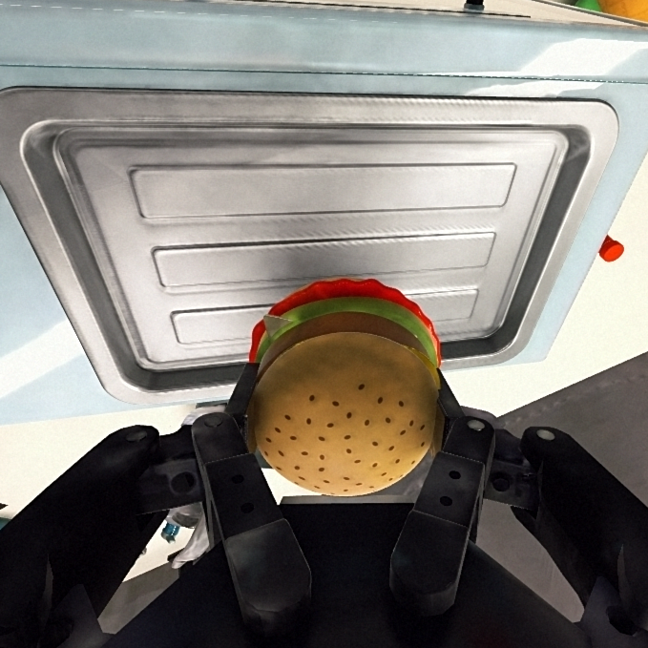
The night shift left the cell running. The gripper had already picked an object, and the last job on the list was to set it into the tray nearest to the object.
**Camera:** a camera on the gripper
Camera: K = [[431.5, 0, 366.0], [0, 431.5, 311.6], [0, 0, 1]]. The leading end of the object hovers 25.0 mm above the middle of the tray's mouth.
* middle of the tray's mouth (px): [340, 273]
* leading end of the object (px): [343, 344]
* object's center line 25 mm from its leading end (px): [343, 381]
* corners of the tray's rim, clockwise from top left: [10, 122], [602, 127], [508, 350], [131, 391]
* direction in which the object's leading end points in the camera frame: [-0.05, -0.52, 0.85]
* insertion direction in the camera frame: [-0.20, -0.65, 0.73]
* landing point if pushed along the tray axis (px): [334, 307]
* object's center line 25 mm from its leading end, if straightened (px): [353, 388]
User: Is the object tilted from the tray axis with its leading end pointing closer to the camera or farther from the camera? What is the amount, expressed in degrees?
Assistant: 12° farther
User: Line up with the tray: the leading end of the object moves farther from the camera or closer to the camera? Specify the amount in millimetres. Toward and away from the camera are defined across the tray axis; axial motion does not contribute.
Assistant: 19.1 mm closer
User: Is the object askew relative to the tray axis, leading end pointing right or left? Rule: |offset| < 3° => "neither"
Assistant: right
